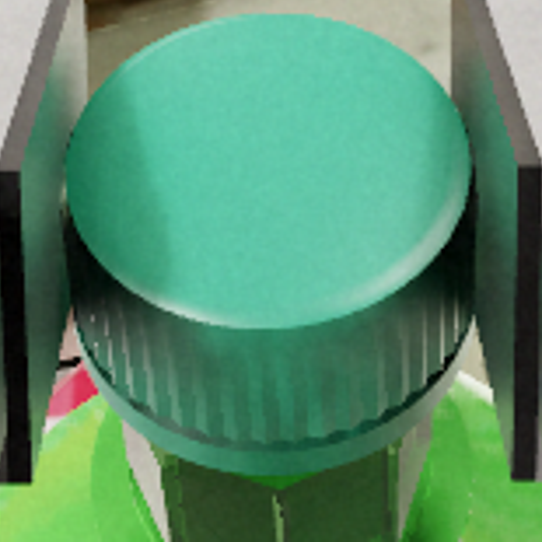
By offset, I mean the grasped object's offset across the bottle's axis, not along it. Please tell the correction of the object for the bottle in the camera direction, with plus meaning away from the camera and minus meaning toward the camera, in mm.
+1.5 mm

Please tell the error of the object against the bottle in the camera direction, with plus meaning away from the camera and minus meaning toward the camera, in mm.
-1.5 mm
